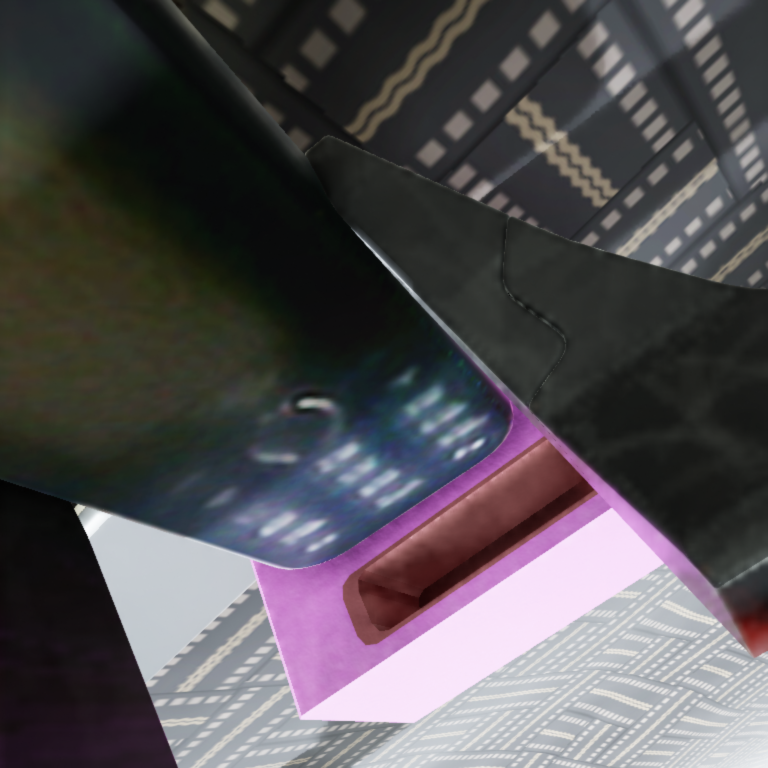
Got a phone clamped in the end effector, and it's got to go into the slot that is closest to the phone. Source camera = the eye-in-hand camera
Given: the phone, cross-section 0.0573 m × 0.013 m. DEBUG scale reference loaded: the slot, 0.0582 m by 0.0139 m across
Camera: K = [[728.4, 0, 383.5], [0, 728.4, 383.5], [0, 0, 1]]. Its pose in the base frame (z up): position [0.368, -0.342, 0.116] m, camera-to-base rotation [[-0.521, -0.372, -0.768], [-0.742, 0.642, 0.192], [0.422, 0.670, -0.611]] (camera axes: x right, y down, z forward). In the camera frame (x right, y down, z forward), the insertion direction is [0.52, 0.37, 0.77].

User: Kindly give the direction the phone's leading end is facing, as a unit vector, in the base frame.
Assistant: [-1.00, 0.06, -0.03]
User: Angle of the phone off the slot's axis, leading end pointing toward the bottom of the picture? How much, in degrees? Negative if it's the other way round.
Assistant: 2
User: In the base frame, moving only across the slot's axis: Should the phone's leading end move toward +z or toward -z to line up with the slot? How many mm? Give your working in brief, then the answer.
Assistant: Move toward the bottom of the picture ≈ 0.9 mm, along [0.00, 0.89, 0.46]
Move further from the camera ≈ -17.4 mm, along [0.00, 0.46, -0.89]
z: 0.9 × 0.46 + -17.4 × -0.89 = 15.9 mm
Answer: 15.9 mm +z
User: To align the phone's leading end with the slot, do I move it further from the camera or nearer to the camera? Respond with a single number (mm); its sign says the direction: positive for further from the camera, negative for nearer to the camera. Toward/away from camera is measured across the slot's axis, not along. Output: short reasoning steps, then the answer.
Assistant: Leading end at (405, 485), slot at (477, 528)
Gap along the axis ≈ 3.7 mm
Pushed straight in, it lands at (414, 490)
Its miss has a component of 73.8 px further from the camera
Scale that way ≈ 4.25 px/mm
Offset = 73.8 / 4.25 = 17.4 mm
Answer: -17.4
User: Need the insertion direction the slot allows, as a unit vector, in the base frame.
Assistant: [-1.00, 0.00, 0.00]
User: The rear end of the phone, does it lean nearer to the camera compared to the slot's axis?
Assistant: yes
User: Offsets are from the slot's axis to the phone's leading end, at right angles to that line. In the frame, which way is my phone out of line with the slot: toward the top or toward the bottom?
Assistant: top
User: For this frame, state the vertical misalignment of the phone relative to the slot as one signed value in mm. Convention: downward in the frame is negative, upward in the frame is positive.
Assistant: +0.9 mm
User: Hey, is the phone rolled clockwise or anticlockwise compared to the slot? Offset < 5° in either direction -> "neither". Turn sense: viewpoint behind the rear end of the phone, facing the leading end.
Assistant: neither
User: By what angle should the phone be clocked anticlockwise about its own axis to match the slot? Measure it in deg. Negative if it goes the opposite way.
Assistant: 1
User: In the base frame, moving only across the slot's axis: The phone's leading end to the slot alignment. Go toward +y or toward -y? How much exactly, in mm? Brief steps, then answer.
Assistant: Move toward the bottom of the picture ≈ 0.9 mm, along [0.00, 0.89, 0.46]
Move further from the camera ≈ -17.4 mm, along [0.00, 0.46, -0.89]
y: 0.9 × 0.89 + -17.4 × 0.46 = -7.2 mm
Answer: 7.2 mm -y
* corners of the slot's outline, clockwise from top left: (353, 577), (580, 415), (621, 471), (377, 637)
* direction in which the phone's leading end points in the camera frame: [0.46, 0.39, 0.80]
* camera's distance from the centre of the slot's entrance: 14.7 cm
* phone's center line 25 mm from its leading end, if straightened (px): (336, 448)
